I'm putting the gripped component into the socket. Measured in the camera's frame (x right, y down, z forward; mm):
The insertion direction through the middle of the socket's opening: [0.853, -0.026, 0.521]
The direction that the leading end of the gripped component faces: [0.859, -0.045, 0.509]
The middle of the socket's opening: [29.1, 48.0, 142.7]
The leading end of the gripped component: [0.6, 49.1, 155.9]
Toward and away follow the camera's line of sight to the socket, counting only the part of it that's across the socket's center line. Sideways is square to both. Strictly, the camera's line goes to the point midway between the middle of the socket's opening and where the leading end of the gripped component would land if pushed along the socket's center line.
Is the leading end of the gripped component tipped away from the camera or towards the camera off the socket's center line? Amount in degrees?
1° towards
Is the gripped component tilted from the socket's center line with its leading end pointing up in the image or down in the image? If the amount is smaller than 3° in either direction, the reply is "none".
none
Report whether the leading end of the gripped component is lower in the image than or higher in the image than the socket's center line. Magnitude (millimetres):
10 mm higher
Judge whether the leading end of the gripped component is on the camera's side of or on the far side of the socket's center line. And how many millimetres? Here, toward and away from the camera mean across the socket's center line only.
24 mm to the far side
